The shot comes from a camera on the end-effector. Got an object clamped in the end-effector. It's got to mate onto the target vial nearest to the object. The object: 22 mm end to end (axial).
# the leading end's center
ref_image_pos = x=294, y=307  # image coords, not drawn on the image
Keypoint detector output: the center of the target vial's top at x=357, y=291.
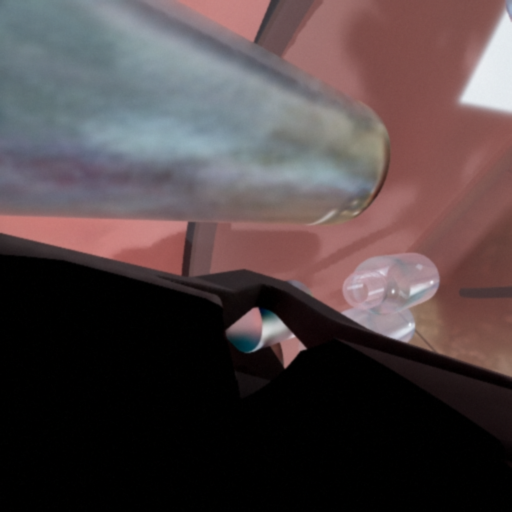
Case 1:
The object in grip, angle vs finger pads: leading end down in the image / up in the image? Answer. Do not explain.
Up
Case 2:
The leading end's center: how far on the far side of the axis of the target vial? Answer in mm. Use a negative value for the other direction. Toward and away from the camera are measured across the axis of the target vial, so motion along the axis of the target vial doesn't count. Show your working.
Leading end at x=294, y=307, target vial at x=357, y=291
Gap along the axis ≈ 29.6 mm
Pushed straight on, it lands at x=346, y=294
Its miss has a component of 11.9 px farther from the camera
Scale that way ≈ 2.45 px/mm
Offset = 11.9 / 2.45 = 4.9 mm
So: 4.9
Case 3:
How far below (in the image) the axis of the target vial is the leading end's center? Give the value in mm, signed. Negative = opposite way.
0.2
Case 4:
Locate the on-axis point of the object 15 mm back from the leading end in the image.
x=258, y=315
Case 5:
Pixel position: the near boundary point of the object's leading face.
x=315, y=302
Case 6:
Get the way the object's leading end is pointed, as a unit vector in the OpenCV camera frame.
[0.72, -0.05, 0.69]
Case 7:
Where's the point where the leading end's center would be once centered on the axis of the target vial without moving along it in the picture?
x=306, y=303
